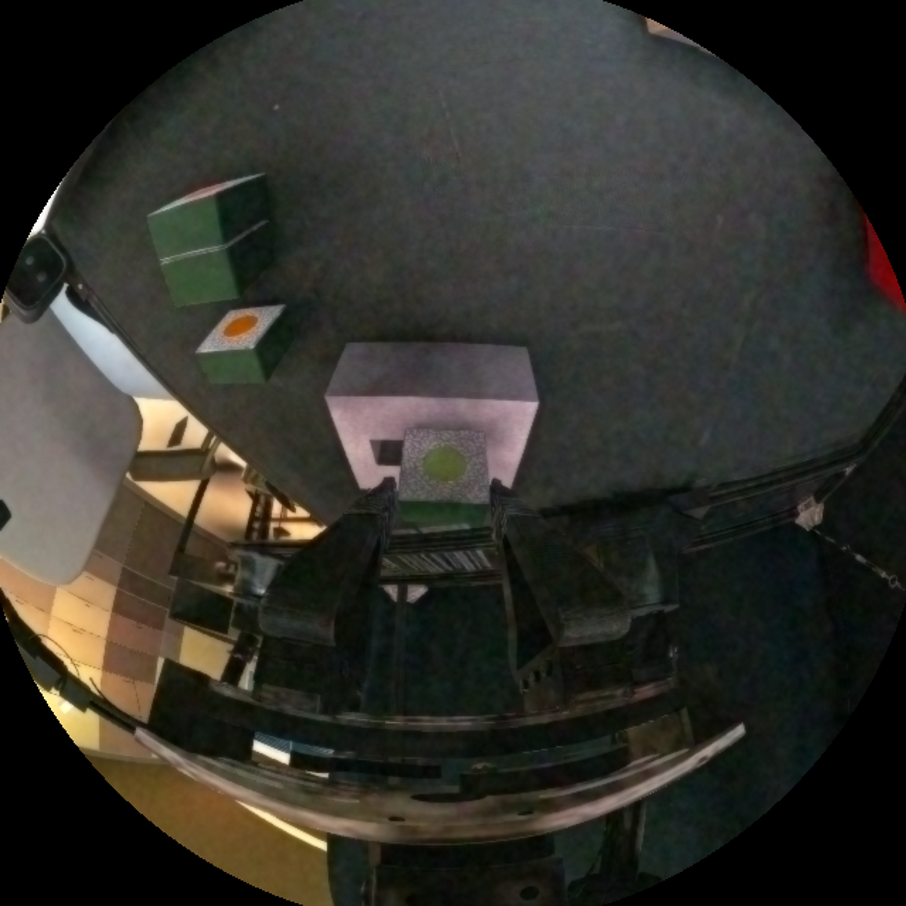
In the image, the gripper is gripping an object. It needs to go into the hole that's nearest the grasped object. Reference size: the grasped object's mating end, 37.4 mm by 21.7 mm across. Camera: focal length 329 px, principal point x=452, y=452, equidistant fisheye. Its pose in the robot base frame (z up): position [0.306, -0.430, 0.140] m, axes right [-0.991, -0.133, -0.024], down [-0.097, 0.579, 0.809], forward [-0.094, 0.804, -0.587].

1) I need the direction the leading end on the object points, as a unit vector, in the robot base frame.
[0.02, 0.00, -1.00]

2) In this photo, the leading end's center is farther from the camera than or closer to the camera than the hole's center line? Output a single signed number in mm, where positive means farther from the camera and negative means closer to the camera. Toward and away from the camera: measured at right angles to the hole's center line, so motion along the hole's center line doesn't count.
-15

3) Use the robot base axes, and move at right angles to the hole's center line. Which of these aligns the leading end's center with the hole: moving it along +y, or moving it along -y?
+y

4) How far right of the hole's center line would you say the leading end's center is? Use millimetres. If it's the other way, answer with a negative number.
17

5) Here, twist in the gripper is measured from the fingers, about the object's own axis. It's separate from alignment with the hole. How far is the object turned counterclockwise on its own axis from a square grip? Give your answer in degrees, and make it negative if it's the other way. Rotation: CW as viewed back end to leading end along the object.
2

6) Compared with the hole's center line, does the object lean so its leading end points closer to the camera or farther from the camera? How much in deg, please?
0°

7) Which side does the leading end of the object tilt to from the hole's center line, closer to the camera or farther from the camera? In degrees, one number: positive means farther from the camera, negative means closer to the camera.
0

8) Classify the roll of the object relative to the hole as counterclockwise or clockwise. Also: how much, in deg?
1° clockwise

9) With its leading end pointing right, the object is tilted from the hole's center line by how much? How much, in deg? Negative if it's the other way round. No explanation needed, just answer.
-1

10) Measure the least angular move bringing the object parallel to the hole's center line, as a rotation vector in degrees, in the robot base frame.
[0, 1, 0]

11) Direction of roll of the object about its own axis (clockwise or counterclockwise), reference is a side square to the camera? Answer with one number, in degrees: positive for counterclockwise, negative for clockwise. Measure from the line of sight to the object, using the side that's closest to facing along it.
-1

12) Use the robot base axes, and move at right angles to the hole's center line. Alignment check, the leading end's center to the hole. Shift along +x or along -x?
+x
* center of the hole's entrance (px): x=409, y=454
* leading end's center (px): x=444, y=442
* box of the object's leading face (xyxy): [404, 427, 485, 456]
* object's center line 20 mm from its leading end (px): x=443, y=477
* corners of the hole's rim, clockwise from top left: x=369, y=439, x=447, y=441, x=447, y=468, x=376, y=465
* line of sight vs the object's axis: 52°
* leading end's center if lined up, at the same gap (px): x=409, y=456
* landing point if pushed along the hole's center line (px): x=444, y=440
